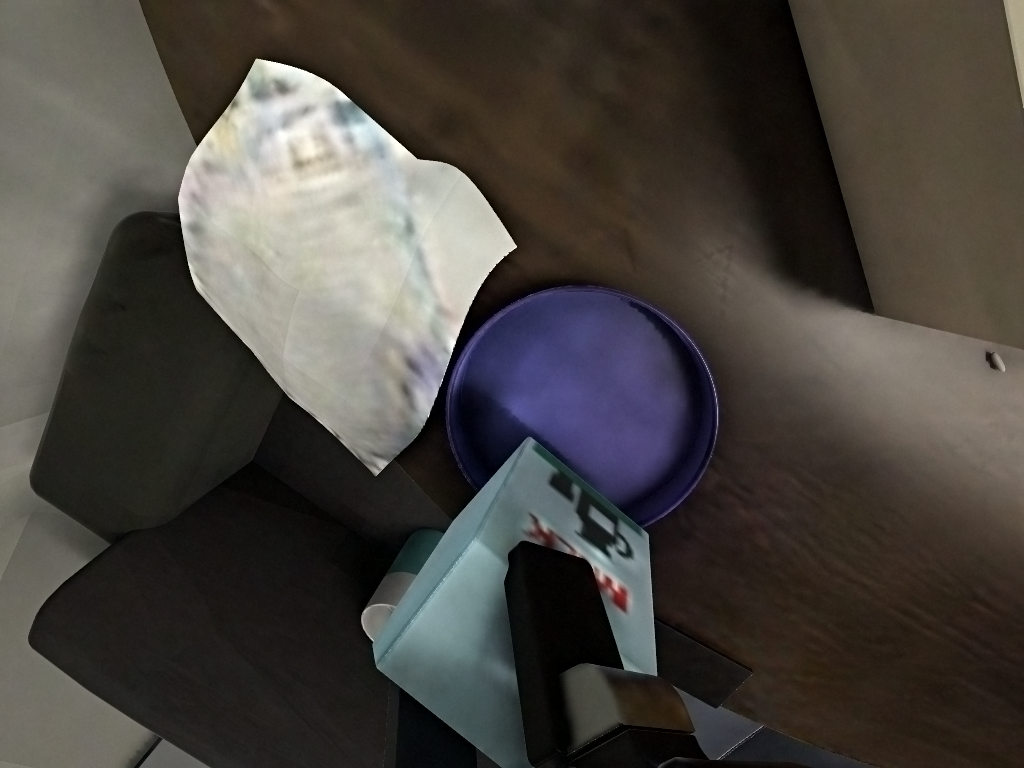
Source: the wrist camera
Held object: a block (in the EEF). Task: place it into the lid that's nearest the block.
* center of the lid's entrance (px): (575, 424)
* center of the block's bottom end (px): (544, 527)
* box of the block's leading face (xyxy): [451, 434, 651, 609]
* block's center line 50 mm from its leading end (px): (503, 651)
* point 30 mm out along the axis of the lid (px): (573, 464)
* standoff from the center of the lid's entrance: 13 mm
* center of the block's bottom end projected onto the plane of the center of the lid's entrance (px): (547, 506)
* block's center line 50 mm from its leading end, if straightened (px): (527, 651)
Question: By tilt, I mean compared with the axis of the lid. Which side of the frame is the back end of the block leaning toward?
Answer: Left
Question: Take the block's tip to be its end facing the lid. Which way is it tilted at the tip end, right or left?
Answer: right
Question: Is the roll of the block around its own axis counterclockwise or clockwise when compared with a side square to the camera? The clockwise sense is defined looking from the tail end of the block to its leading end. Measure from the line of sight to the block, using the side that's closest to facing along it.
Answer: clockwise
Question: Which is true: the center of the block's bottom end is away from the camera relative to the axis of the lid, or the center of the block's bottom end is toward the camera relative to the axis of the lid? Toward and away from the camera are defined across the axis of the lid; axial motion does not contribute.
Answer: away
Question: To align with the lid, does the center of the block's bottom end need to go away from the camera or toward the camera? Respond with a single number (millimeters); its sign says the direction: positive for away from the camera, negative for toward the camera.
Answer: -34
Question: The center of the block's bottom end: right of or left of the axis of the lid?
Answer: left
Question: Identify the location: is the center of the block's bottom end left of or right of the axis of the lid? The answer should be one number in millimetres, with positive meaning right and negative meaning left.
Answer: -7
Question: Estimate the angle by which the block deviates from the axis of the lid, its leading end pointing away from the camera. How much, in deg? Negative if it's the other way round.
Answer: -2
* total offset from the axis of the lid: 35 mm
